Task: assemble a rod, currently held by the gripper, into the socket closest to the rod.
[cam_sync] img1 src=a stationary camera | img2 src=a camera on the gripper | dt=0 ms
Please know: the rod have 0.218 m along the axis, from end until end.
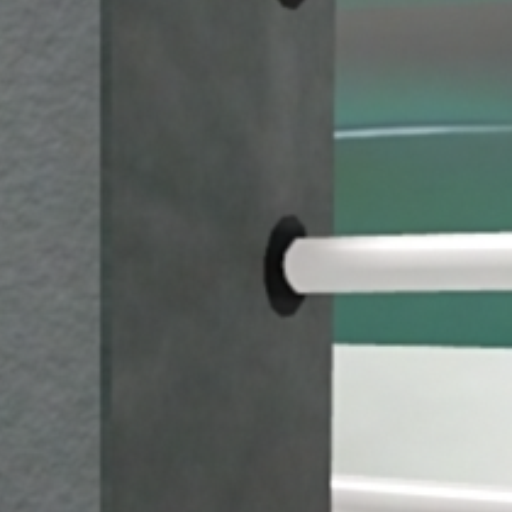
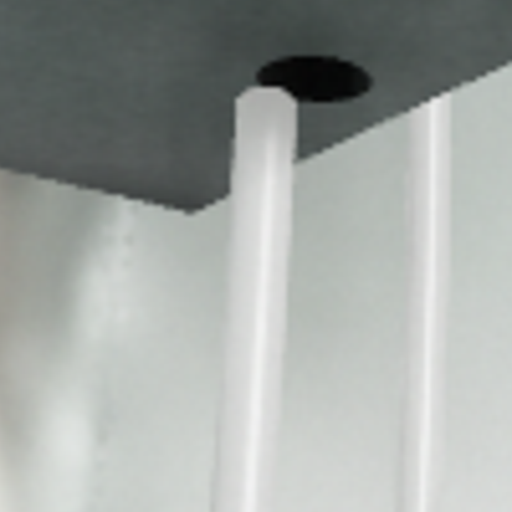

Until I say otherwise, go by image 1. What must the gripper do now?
Tilt the rod's tail end 3° down in the image and 2° farther from the camera, pivoting on its leading end. Move the rod 4.7 mm farther from the camera. Then push it straight in.
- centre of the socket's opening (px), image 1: (288, 266)
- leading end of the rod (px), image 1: (293, 265)
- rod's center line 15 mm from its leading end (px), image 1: (455, 262)
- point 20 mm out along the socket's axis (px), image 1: (499, 274)
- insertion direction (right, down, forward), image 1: [-0.97, -0.03, 0.26]
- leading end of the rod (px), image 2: (267, 95)
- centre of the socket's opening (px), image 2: (314, 80)
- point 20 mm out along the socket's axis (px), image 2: (301, 321)
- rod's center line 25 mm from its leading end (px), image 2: (248, 408)
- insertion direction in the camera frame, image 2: [0.07, -0.99, 0.14]
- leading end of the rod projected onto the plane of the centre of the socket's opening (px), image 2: (269, 62)
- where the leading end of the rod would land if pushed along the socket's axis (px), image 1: (263, 264)
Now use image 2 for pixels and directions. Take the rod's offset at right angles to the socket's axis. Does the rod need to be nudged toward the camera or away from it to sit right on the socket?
Away from it
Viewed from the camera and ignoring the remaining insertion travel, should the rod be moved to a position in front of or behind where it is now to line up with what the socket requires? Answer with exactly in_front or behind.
behind
